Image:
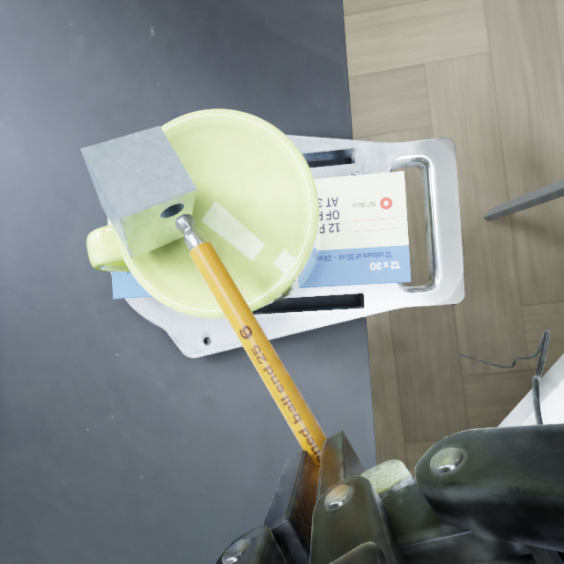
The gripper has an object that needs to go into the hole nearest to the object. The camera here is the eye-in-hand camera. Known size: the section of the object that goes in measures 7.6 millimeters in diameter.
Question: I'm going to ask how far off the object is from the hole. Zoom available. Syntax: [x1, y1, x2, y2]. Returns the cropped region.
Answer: [110, 180, 220, 290]
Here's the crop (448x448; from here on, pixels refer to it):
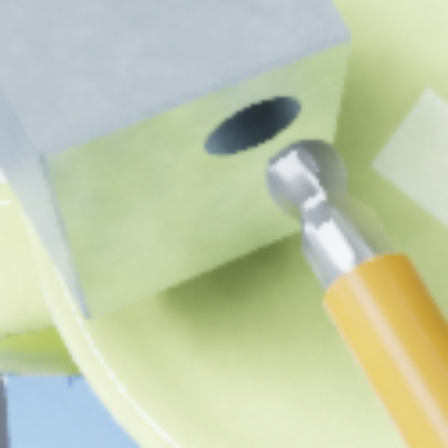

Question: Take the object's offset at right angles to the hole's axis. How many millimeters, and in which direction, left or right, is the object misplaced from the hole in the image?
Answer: 2 mm, right

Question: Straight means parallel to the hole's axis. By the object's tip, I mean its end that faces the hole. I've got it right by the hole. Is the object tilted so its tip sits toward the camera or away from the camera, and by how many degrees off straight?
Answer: Tip away from the camera, 5°

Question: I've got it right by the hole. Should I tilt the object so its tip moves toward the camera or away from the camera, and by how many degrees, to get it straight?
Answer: Tip toward the camera, 5°
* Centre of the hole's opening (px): [253, 126]
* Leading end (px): [293, 155]
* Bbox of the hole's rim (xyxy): [204, 96, 301, 155]
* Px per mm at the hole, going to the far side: 4.9
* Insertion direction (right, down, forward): [-0.51, -0.86, 0.05]
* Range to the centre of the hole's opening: 11.7 cm
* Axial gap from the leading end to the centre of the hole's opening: 3 mm
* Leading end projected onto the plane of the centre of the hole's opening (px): [271, 118]
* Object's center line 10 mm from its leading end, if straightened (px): [356, 263]
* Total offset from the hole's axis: 2 mm
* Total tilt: 5 degrees
